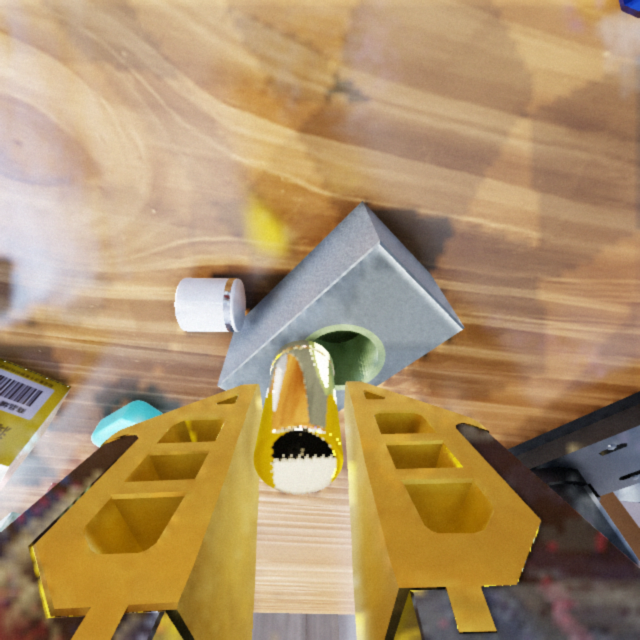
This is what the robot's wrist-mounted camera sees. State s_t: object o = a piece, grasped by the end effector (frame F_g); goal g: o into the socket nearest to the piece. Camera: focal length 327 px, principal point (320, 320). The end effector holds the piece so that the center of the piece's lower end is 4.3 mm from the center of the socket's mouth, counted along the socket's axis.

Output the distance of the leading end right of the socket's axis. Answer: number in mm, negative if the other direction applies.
-13.5
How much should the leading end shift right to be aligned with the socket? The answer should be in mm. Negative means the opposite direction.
13.5
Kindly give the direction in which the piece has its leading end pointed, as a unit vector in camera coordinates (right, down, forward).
[-0.03, -0.39, 0.92]
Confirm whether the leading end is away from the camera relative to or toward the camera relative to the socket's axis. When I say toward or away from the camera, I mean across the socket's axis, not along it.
Toward
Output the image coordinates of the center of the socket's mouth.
(341, 359)
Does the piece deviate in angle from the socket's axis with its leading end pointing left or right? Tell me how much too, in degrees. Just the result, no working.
Left, 1°
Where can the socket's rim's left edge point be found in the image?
(304, 361)
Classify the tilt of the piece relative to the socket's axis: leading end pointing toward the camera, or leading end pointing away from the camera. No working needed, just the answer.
Away
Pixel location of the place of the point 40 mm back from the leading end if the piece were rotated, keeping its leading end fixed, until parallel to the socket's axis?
(299, 484)
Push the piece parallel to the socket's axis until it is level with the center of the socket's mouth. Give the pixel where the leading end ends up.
(302, 359)
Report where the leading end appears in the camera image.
(302, 368)
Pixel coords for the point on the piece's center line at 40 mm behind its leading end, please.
(299, 460)
